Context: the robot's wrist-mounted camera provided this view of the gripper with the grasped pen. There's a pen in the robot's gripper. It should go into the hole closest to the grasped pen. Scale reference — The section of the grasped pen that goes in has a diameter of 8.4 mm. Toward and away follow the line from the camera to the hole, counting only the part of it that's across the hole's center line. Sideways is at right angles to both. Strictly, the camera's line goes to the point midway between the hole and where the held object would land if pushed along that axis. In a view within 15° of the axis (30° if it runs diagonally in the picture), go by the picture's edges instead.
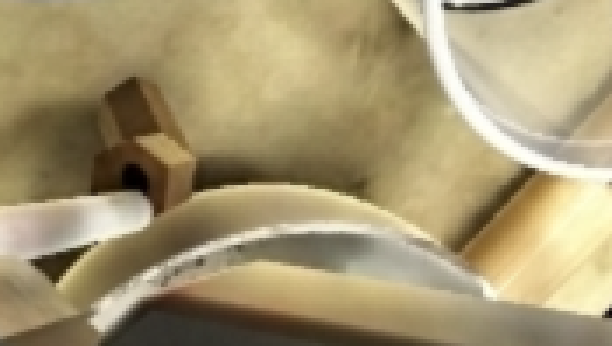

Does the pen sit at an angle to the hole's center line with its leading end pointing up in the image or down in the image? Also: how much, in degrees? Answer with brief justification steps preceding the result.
Leading end at (134, 210)
50 mm back along its center line: (49, 227)
If it were straight, that would be at (52, 246)
The difference has a component of 19.2 px up in the image
At about 6.14 px/mm, that's 19.2 / 6.14 = 3.1 mm
Its tail end leans asin(3.1 / 50) = 4° that way, so its leading end points down in the image
Answer: 4° down
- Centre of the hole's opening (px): (128, 183)
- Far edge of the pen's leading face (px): (116, 217)
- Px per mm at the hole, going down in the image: 4.7
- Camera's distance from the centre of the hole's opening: 21.2 cm
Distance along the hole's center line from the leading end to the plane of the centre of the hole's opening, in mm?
Unclear at this size: probably 0 to 17 mm. A closer look would help.
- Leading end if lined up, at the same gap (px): (127, 184)
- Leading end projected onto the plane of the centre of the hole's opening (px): (135, 210)
